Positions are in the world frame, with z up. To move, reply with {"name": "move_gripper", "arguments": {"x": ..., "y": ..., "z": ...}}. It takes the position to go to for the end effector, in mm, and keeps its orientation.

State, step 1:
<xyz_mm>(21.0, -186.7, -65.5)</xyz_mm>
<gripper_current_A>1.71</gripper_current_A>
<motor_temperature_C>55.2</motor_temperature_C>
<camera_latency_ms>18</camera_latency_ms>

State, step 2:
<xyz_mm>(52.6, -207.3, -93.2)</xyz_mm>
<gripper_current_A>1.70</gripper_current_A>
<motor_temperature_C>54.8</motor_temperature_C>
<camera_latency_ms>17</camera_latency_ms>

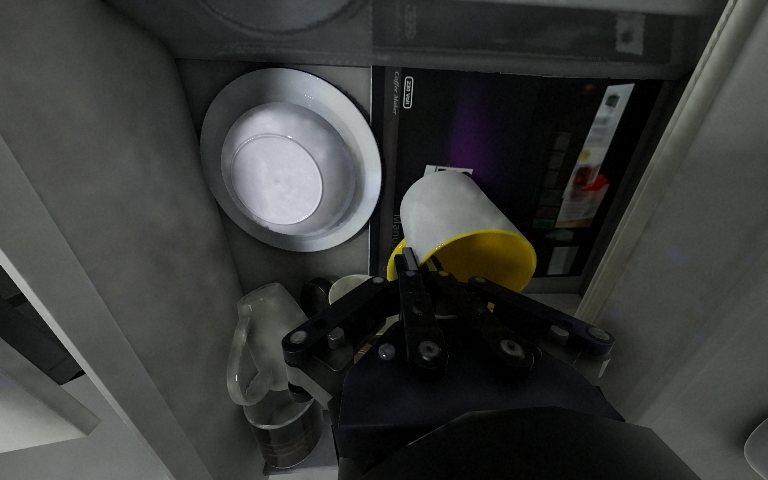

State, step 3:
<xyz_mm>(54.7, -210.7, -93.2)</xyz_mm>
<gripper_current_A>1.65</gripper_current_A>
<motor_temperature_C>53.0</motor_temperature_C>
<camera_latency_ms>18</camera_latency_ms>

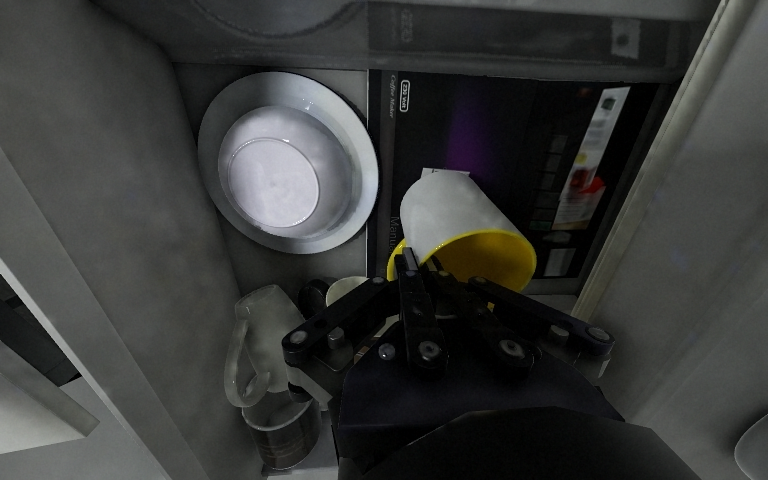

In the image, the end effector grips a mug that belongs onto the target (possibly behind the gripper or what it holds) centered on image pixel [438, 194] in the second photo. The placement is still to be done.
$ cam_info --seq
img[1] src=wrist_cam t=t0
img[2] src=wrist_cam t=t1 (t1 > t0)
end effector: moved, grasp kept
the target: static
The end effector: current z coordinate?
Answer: -93.2
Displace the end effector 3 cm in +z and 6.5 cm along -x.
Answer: {"name": "move_gripper", "arguments": {"x": -10.3, "y": -210.7, "z": -63.2}}
